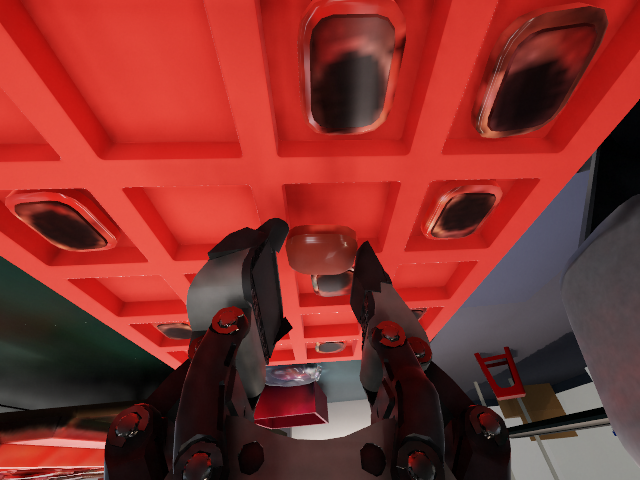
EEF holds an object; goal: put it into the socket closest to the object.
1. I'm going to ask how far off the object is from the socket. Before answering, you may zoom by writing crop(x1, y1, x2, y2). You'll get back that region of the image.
crop(160, 70, 440, 350)
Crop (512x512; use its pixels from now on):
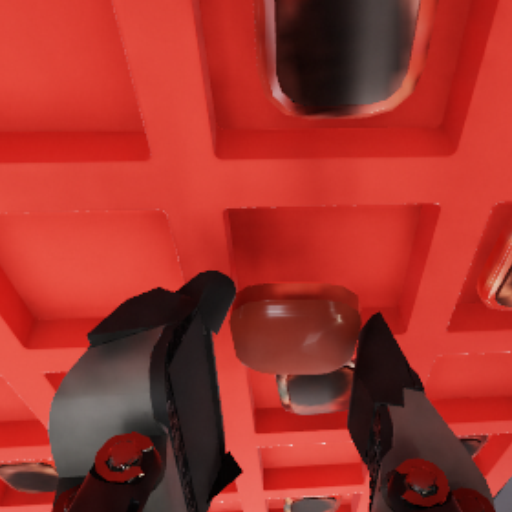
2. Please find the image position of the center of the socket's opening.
(328, 282)
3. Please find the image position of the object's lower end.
(294, 317)
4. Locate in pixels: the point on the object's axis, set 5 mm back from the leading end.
(294, 333)
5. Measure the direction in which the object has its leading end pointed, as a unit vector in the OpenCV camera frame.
[0.00, -0.86, 0.51]
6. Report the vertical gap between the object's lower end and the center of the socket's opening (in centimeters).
0.76
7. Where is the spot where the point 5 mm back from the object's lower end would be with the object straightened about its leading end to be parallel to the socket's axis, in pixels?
(296, 332)
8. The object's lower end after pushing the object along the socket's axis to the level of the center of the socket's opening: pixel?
(292, 296)
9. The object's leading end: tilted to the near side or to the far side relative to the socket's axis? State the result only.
Near side
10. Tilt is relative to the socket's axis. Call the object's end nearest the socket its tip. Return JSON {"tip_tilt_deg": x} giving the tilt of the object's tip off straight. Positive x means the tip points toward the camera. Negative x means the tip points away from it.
{"tip_tilt_deg": 8.1}
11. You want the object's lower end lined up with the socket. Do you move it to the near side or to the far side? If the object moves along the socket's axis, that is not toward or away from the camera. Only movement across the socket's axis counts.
Near side
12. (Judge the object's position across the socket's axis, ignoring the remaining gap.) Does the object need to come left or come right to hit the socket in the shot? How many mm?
Right, 10.3 mm
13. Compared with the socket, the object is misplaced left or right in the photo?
Left
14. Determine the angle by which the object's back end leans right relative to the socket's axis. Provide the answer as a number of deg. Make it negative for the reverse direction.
-5.0
